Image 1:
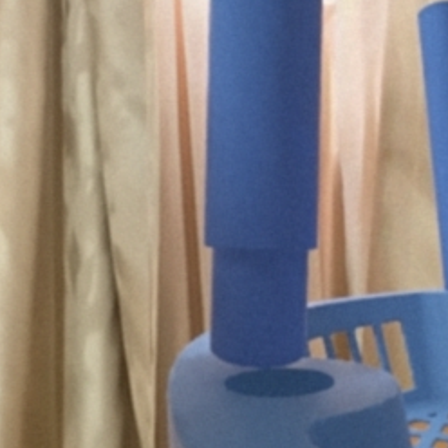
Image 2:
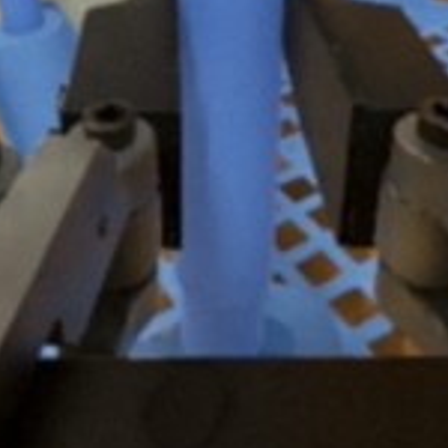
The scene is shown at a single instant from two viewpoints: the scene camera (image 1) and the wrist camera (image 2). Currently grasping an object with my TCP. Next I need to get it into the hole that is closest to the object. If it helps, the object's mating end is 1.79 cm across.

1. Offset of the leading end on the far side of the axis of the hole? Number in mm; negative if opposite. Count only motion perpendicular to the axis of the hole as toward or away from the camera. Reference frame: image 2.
0.7
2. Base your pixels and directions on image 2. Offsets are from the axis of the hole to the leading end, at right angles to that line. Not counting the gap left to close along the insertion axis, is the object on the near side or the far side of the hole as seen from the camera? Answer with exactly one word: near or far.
far
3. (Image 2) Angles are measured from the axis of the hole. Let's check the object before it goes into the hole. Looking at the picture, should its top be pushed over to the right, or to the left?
Left
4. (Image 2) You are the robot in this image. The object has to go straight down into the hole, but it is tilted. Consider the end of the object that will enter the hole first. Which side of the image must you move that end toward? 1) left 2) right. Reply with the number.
2
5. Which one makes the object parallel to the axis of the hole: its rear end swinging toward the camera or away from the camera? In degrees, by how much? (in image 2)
toward, 1°
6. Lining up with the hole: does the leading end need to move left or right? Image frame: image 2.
right
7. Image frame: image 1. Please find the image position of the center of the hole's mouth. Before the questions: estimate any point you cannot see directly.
[278, 380]
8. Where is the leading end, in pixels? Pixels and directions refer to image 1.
[257, 354]
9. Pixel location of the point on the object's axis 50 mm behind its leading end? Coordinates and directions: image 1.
[263, 86]
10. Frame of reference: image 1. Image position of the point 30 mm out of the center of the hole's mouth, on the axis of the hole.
[267, 207]
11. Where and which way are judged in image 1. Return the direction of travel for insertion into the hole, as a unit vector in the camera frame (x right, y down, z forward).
[0.06, 0.99, -0.09]
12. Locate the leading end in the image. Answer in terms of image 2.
[221, 338]
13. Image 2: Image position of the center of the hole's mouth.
[254, 349]
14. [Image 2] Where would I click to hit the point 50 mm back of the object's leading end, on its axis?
[224, 149]
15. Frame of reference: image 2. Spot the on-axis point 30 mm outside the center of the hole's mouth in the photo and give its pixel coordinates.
[242, 244]
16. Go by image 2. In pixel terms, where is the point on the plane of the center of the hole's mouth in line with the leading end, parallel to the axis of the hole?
[222, 349]
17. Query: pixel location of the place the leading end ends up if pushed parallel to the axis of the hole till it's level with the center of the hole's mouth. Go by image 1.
[258, 372]
